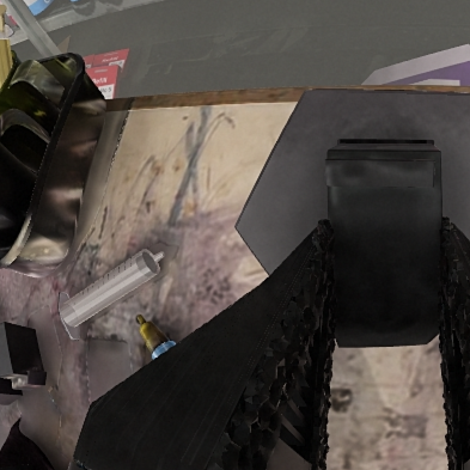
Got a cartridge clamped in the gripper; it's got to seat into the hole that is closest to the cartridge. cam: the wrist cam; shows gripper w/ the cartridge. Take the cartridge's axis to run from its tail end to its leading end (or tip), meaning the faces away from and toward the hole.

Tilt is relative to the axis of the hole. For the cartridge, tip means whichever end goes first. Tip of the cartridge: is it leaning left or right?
Right.
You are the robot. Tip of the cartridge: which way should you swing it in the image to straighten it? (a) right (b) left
b
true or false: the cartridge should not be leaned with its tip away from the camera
true
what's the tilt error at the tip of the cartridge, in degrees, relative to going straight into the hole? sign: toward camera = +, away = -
-6°
